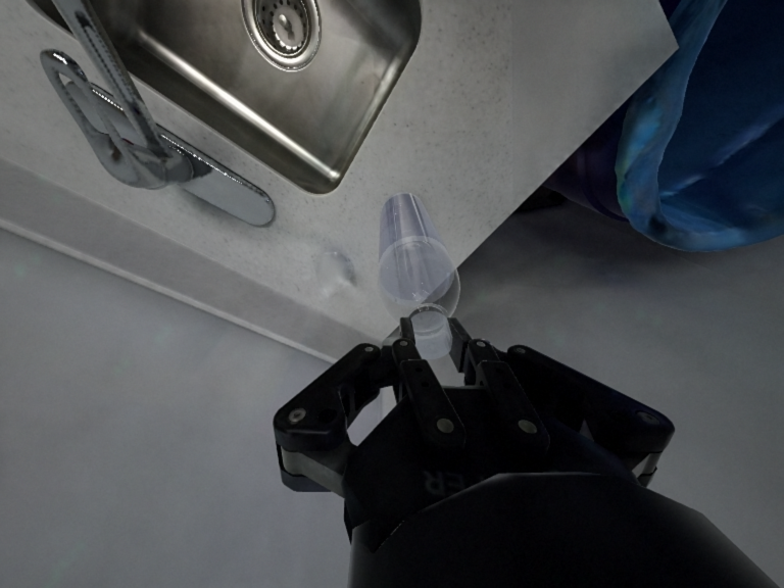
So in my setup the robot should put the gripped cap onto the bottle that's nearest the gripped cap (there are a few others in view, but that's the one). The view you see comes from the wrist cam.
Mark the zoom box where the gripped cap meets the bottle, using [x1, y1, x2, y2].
[380, 260, 490, 370]
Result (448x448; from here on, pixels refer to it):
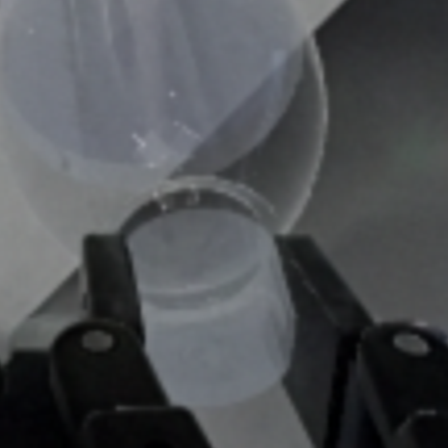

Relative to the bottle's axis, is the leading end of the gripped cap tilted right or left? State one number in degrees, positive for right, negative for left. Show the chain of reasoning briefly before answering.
Leading end at (194, 272)
10 mm back along its center line: (202, 314)
If it were straight, that would be at (203, 314)
The difference has a component of 1.4 px left
At about 6.01 px/mm, that's 1.4 / 6.01 = 0.2 mm
Its rear end leans asin(0.2 / 10) = 1° that way, so its leading end points right
Answer: +1
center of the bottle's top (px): (190, 258)
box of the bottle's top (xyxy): [97, 184, 283, 325]
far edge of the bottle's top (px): (204, 323)
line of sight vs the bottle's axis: 43°
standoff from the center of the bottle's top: 1.9 mm
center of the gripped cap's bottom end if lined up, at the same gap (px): (192, 266)
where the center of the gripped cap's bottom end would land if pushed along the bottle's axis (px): (193, 265)
